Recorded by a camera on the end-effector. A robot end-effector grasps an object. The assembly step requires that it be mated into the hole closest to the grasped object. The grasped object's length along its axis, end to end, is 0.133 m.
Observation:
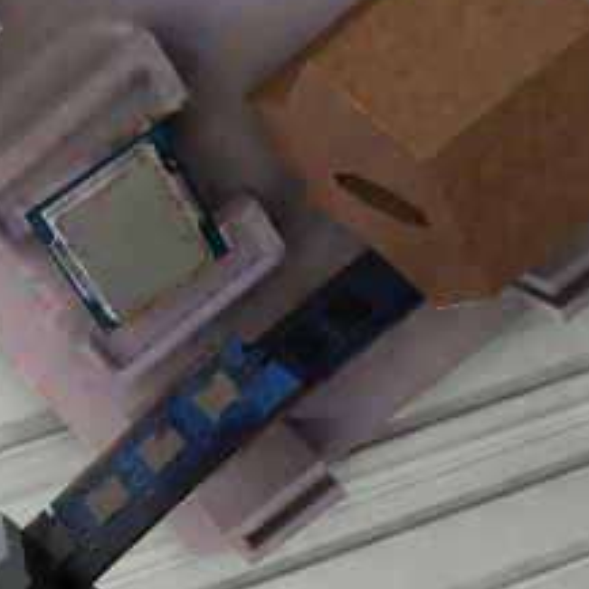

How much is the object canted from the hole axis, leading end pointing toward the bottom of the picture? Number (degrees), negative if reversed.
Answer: -5
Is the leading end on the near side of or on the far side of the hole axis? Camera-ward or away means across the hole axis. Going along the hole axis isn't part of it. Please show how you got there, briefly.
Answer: Leading end at (265, 355), hole at (377, 198)
Gap along the axis ≈ 38.3 mm
Pushed straight in, it lands at (422, 230)
Its miss has a component of 15.0 px to the near side
Scale that way ≈ 1.57 px/mm
Offset = 15.0 / 1.57 = 9.6 mm
Answer: near side
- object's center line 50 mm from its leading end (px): (83, 528)
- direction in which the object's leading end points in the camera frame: [0.72, -0.69, -0.09]
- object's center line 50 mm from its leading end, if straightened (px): (69, 512)
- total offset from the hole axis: 14.2 mm
